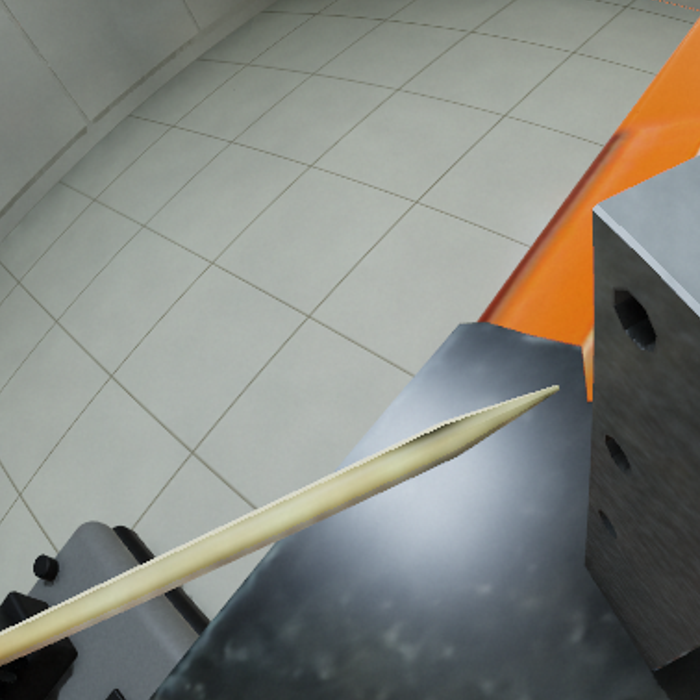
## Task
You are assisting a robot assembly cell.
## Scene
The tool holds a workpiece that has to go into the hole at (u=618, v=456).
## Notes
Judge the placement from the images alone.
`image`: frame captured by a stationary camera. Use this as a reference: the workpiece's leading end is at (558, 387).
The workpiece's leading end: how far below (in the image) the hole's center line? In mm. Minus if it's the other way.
-11.6
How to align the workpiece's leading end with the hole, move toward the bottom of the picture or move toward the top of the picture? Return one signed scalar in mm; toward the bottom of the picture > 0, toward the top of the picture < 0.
11.6
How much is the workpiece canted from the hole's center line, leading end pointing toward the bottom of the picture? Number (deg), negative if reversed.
4
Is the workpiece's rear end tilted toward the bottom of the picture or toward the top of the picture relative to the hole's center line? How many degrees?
Up, 4°
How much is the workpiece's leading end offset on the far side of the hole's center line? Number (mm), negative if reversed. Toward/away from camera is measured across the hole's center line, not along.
4.6
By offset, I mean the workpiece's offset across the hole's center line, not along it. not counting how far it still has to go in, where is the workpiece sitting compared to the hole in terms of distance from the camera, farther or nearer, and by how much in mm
farther, 4.6 mm
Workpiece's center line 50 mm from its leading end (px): (222, 546)
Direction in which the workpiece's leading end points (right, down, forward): [0.90, -0.43, 0.01]
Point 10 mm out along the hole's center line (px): (551, 496)
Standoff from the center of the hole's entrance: 1.0 mm
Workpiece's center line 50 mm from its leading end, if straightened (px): (235, 571)
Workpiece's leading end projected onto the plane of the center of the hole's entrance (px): (565, 383)
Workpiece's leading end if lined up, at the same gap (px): (611, 460)
